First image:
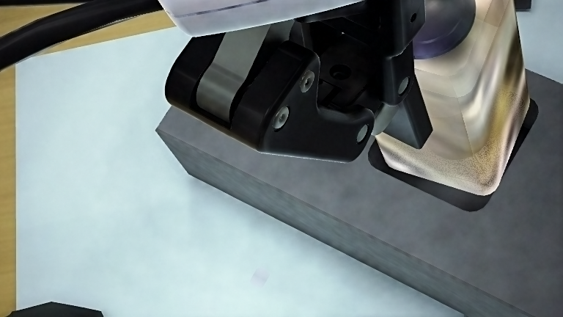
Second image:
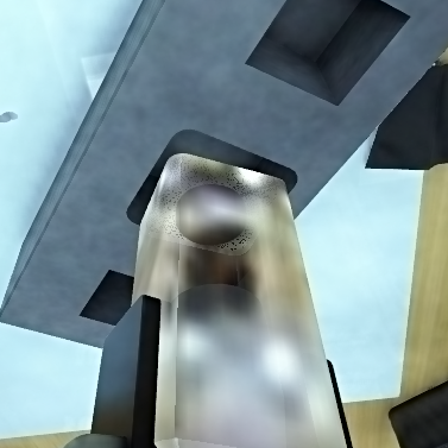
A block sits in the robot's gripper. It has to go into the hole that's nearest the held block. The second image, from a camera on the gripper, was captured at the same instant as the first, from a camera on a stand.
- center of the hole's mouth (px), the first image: (452, 133)
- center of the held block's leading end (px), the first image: (457, 130)
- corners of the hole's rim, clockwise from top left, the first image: (427, 53), (545, 104), (479, 217), (361, 161)
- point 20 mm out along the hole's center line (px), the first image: (443, 105)
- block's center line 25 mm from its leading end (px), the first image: (447, 96)
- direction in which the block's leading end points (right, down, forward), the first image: [0.23, 0.39, 0.89]
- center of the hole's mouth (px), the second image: (210, 197)
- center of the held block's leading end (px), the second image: (210, 206)
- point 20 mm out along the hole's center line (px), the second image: (214, 248)
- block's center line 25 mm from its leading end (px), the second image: (213, 274)
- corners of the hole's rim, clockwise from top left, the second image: (180, 123), (305, 174), (234, 257), (120, 219)
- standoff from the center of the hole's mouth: 2.1 mm
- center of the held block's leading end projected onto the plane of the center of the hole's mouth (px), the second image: (210, 201)
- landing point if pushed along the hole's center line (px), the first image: (458, 132)
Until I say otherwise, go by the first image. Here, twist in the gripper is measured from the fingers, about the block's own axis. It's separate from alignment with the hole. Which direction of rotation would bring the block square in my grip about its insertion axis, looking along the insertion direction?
Clockwise
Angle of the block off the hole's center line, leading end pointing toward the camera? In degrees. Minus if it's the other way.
-2
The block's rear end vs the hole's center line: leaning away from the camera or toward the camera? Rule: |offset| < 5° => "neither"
neither
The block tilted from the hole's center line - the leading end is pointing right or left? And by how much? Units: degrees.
1° left
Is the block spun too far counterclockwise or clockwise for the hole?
Counterclockwise
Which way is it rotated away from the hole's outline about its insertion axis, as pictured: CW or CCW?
CCW
